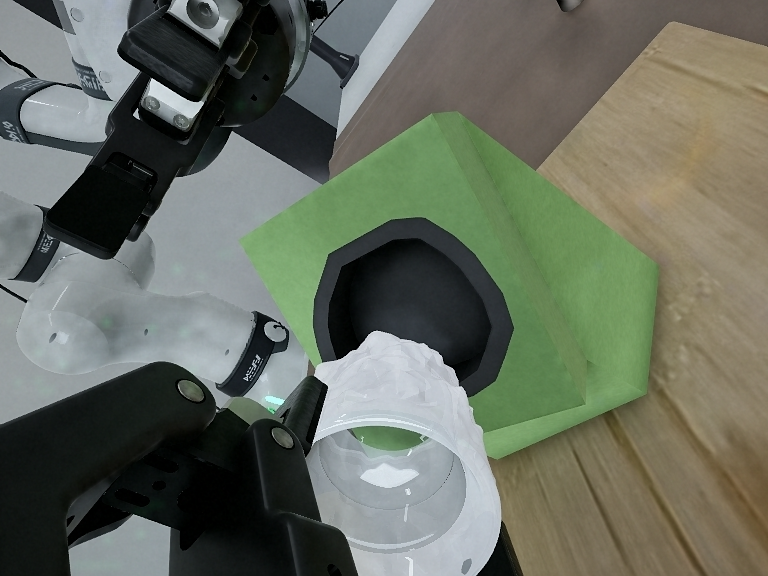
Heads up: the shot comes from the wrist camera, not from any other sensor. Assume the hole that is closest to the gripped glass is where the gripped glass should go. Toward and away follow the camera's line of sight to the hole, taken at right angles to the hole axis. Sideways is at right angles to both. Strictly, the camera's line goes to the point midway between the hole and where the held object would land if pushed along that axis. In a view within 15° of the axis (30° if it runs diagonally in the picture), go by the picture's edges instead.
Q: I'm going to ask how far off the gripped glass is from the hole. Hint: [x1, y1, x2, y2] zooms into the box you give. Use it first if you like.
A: [130, 110, 550, 530]
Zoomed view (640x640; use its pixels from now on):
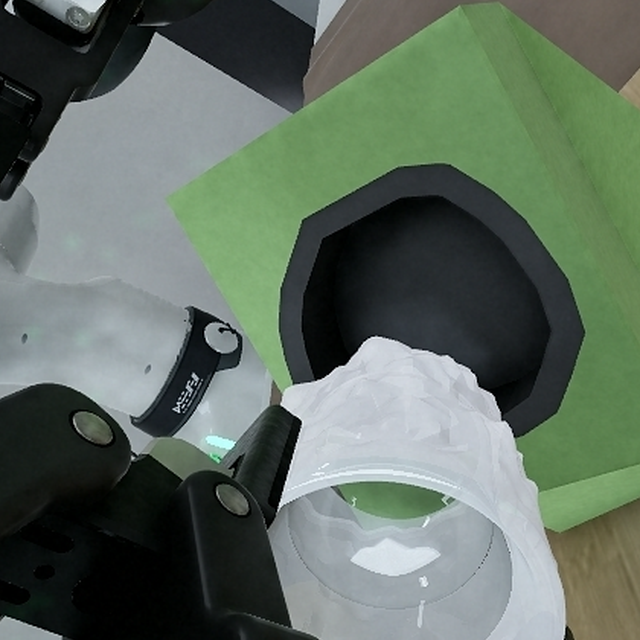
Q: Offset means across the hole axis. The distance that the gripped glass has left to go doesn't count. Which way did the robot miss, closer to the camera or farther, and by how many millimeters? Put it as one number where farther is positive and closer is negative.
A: +25.0 mm
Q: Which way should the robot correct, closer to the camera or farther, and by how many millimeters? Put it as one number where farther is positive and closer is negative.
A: -25.0 mm
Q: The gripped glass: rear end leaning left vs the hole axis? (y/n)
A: No
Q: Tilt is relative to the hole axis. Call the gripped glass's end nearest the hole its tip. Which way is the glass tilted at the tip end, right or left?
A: Left
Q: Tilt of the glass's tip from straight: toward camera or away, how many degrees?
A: Away, 12°
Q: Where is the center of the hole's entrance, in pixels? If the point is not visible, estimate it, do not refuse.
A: x=411, y=325
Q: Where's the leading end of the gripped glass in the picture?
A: x=385, y=444
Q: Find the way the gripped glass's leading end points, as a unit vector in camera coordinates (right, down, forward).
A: [0.06, -0.29, 0.95]
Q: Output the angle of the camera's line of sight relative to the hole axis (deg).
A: 31 deg
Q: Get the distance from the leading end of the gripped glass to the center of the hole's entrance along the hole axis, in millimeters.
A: 7.8 mm
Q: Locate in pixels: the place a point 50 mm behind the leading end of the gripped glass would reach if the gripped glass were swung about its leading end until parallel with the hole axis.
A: x=282, y=595
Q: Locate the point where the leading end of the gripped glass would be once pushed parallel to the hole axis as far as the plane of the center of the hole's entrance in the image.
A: x=397, y=427
